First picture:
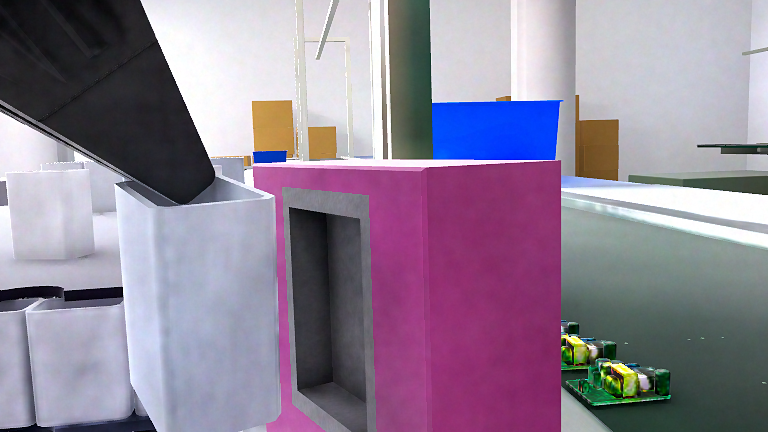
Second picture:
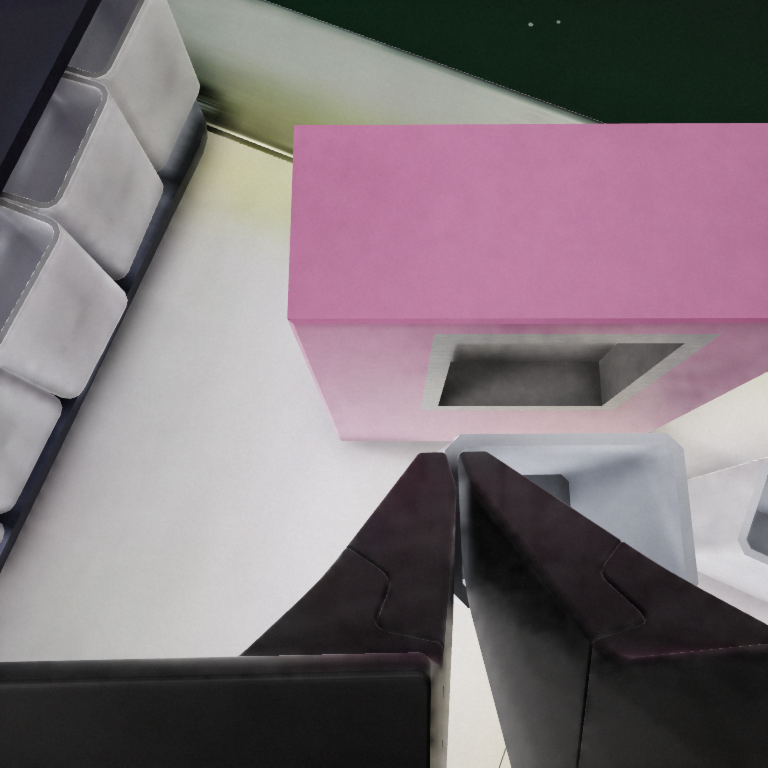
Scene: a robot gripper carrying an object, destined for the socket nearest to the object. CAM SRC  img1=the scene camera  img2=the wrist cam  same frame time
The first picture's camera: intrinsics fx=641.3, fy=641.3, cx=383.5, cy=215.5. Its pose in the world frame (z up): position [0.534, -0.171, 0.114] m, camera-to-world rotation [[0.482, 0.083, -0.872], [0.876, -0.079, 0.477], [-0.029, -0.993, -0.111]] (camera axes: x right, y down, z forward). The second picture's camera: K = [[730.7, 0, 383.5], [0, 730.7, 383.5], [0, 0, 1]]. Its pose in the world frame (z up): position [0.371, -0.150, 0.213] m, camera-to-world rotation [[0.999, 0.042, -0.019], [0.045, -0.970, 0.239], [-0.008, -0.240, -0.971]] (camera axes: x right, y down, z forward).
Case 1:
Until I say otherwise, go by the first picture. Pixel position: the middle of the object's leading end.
(250, 287)
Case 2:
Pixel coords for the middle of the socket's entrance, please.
(324, 315)
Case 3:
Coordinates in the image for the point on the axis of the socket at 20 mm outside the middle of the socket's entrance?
(242, 329)
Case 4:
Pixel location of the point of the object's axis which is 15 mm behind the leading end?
(184, 299)
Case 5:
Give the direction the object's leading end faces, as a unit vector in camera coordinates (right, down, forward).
[0.84, -0.11, 0.53]
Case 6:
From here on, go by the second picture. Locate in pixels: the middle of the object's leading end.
(520, 453)
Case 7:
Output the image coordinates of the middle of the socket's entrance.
(540, 379)
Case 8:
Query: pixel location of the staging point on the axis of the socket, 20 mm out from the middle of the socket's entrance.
(546, 482)
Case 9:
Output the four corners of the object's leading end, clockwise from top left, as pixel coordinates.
(408, 468), (450, 434), (676, 432), (568, 466)
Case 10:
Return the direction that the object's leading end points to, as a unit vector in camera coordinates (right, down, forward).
[-0.02, -0.98, 0.22]
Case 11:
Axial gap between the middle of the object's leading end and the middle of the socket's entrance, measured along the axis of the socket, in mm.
15.6 mm
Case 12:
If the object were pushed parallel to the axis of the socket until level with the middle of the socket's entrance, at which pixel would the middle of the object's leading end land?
(517, 369)
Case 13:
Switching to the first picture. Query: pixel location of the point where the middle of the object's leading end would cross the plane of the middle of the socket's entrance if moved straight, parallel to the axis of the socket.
(312, 278)
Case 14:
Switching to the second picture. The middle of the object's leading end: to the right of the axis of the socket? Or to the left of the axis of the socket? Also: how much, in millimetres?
4.3 mm left
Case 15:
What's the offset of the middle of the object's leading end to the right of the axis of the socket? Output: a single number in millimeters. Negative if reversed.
-4.3
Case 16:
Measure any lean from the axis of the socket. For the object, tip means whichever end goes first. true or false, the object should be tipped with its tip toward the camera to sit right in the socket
false
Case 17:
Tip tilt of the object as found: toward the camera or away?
As found, the tip is tilted 2° toward the camera.
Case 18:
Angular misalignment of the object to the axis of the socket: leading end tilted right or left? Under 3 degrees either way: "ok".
ok
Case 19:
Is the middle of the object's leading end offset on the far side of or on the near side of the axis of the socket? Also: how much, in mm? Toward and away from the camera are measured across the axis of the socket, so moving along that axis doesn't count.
8.7 mm to the near side
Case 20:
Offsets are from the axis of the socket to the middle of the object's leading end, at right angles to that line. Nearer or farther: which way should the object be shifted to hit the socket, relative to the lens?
Farther
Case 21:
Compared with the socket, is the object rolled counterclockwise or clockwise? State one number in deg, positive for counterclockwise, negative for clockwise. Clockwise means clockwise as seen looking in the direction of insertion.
-6
